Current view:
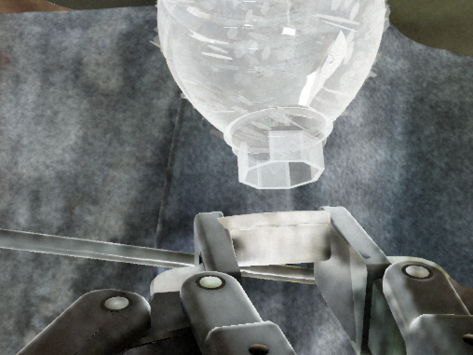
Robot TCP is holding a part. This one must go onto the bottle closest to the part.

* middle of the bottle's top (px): (281, 175)
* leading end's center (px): (271, 215)
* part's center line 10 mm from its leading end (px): (274, 255)
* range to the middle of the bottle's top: 17.8 cm
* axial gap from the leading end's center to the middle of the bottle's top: 13.7 mm
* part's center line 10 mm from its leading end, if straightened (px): (274, 254)
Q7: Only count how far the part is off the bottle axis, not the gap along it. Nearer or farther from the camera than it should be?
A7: nearer
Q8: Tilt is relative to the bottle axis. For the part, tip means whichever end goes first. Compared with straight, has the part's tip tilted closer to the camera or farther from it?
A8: Closer to the camera.
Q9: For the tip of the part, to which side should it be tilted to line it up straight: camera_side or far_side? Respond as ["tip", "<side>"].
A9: ["tip", "far_side"]
